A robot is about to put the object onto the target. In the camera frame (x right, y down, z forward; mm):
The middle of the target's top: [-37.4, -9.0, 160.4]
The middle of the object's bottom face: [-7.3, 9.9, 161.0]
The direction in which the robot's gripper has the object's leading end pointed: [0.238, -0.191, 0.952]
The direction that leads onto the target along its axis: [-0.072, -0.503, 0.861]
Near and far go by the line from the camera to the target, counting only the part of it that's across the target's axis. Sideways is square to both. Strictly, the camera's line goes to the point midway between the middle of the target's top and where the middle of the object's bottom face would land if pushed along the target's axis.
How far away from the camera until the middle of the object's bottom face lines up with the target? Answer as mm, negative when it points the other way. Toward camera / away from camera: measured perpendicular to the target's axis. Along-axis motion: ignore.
-12
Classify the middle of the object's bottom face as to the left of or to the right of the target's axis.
right
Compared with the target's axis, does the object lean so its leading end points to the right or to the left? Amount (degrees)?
20° right
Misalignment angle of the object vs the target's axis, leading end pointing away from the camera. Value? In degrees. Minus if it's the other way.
16
